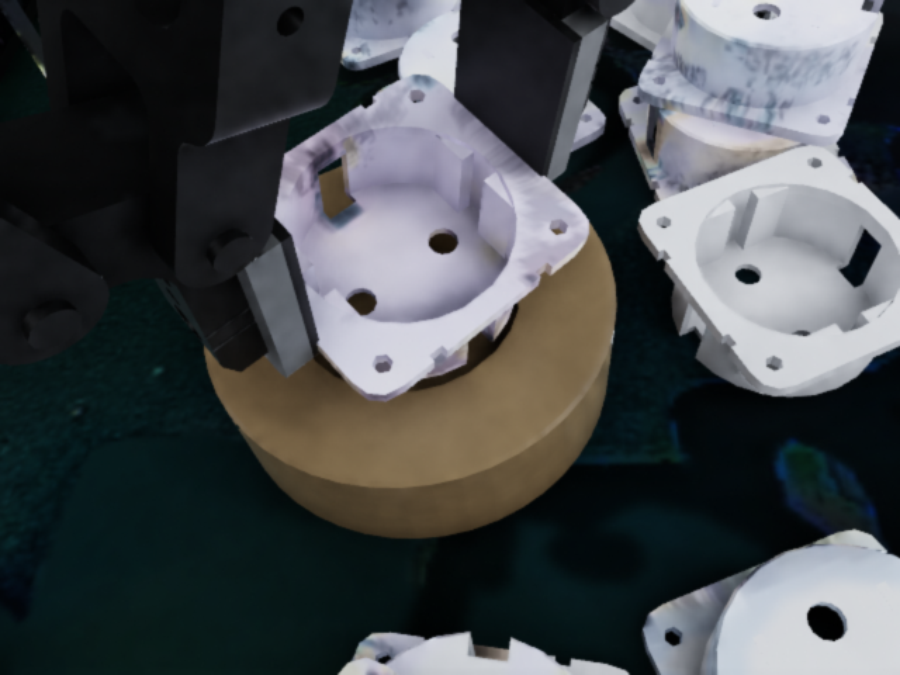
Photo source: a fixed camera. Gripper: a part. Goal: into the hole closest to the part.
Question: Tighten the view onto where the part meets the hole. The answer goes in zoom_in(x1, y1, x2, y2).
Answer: zoom_in(250, 130, 620, 500)
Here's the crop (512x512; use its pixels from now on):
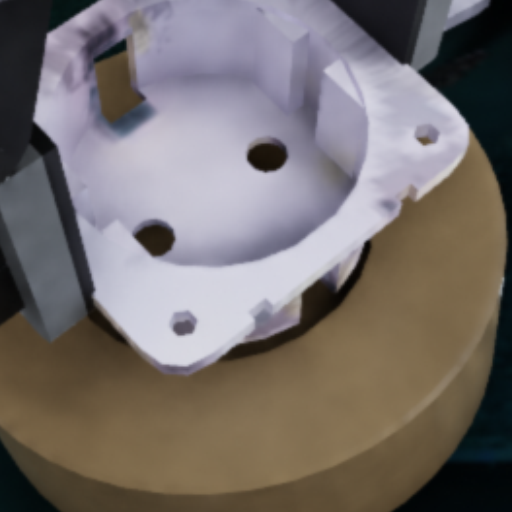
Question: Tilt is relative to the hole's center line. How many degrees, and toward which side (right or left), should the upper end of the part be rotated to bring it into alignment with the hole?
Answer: 5° to the left
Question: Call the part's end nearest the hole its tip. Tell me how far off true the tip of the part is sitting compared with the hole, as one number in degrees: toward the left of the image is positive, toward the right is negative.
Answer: 5°
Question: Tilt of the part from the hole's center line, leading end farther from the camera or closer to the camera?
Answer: farther
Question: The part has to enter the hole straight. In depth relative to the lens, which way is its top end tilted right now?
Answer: Toward the lens
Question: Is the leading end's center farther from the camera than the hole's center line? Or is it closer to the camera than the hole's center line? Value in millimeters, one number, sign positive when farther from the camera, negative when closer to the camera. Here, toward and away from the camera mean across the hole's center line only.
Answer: 0
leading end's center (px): (211, 201)
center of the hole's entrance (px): (216, 227)
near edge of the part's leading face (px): (241, 346)
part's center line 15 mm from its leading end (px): (209, 140)
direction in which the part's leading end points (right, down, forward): [-0.03, 0.42, 0.91]
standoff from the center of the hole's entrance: 6 mm
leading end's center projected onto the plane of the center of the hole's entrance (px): (217, 228)
